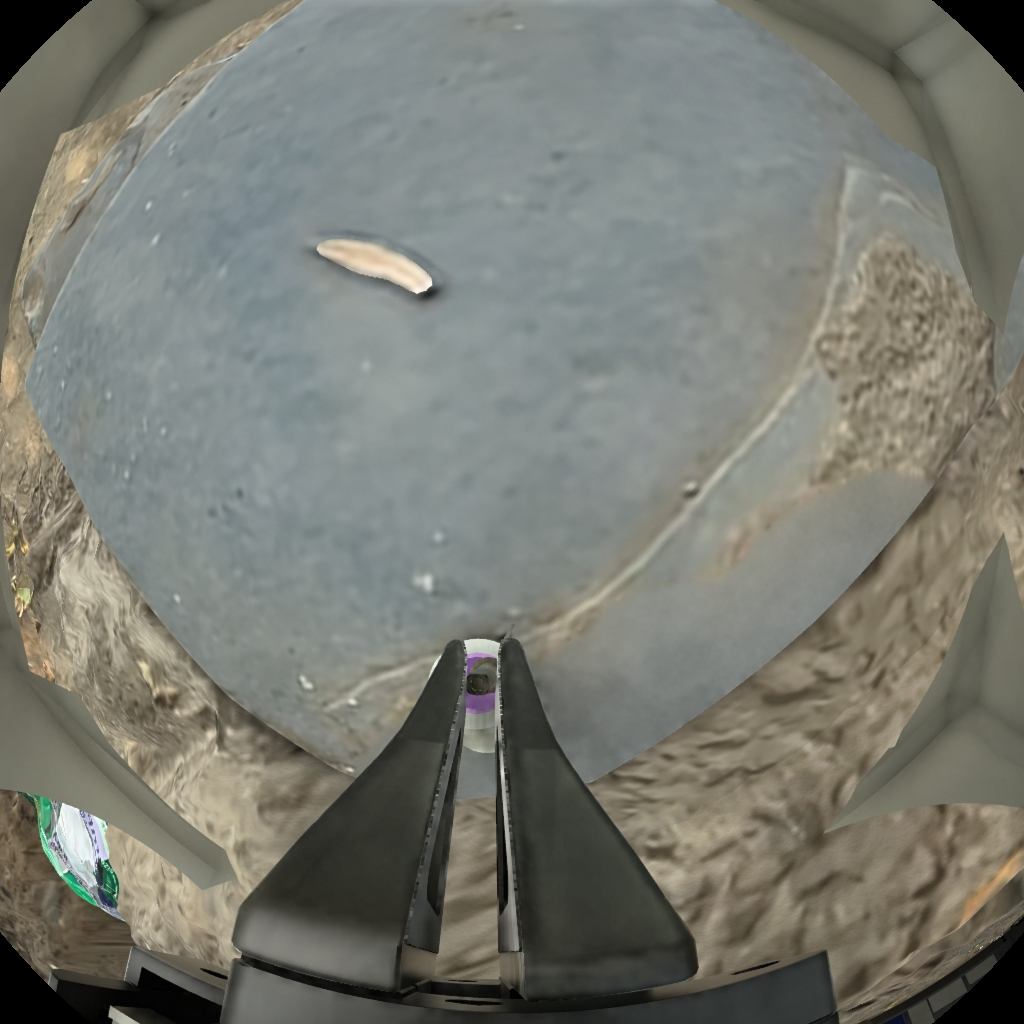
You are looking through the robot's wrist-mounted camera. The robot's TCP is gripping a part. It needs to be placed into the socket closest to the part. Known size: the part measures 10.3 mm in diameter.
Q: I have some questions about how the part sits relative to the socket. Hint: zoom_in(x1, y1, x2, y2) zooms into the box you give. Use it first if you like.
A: zoom_in(410, 590, 590, 770)
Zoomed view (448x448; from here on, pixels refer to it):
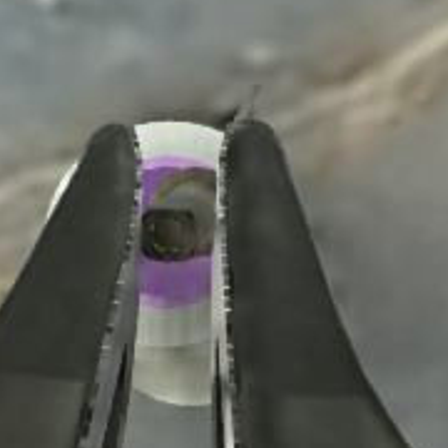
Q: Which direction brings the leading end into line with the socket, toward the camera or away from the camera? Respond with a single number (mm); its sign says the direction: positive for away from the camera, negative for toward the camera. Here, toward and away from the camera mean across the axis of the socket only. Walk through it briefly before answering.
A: Leading end at (196, 210), socket at (165, 230)
Gap along the axis ≈ 2.4 mm
Pushed straight in, it lands at (198, 217)
Its miss has a component of 4.1 px away from the camera
Scale that way ≈ 8.24 px/mm
Offset = 4.1 / 8.24 = 0.5 mm
Answer: -0.5
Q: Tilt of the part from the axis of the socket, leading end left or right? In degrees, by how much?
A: Right, 9 deg
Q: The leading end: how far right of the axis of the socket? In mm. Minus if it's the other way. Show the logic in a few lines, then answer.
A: Leading end at (196, 210), socket at (165, 230)
Gap along the axis ≈ 2.4 mm
Pushed straight in, it lands at (198, 217)
Its miss has a component of 35.2 px right
Scale that way ≈ 8.9 px/mm
Offset = 35.2 / 8.9 = 4.0 mm
Answer: 4.0
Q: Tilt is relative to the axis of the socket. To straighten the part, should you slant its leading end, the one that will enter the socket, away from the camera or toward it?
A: toward
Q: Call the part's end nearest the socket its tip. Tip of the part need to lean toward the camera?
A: Yes
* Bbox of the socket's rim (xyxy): [96, 166, 236, 297]
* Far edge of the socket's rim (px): (148, 168)
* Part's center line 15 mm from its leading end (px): (178, 226)
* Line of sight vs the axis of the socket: 20 deg
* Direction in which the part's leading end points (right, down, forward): [0.07, 0.24, 0.97]
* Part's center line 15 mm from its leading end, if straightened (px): (184, 159)
